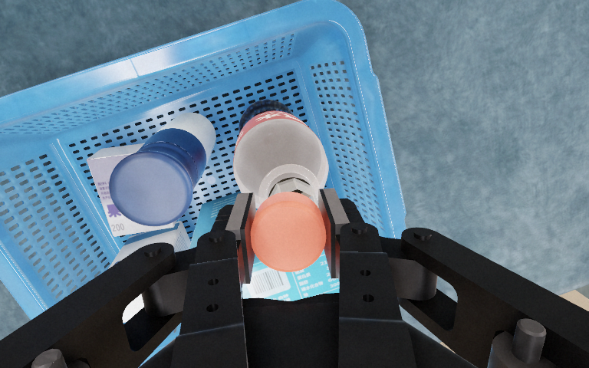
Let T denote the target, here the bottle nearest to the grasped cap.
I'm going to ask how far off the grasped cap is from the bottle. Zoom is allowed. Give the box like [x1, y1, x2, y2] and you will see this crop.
[230, 180, 360, 310]
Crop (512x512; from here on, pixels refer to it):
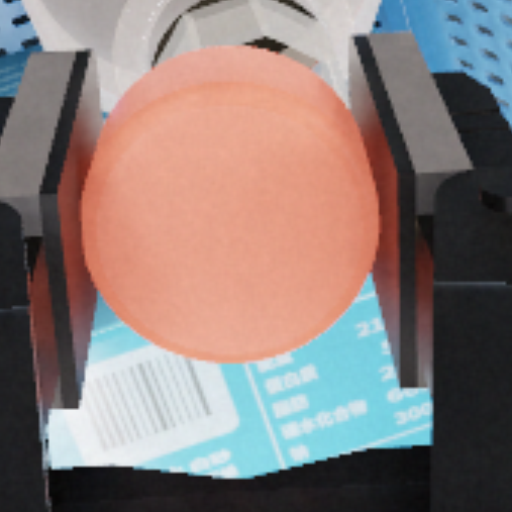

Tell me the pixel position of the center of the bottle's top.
(257, 120)

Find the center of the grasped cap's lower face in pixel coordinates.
(230, 172)

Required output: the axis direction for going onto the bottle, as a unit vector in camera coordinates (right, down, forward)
[-0.13, -0.33, 0.94]

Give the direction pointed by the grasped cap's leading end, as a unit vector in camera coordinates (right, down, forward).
[-0.01, -0.24, 0.97]

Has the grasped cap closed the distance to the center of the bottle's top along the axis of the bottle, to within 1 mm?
no

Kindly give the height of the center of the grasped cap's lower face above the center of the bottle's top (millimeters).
14.4

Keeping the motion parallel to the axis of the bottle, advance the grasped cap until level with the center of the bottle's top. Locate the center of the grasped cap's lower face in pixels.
(216, 118)

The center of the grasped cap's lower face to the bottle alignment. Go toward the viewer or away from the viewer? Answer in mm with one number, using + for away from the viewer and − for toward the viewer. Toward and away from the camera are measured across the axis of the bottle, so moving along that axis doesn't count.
+1.7

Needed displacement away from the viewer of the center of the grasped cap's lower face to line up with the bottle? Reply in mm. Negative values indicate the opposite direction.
+1.7

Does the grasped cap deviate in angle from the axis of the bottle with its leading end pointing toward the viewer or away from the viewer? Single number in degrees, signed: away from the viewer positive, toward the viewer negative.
+7

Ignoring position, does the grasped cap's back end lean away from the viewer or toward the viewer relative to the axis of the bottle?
toward

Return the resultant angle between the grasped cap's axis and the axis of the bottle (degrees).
9

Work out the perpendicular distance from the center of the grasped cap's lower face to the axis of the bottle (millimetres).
4.9
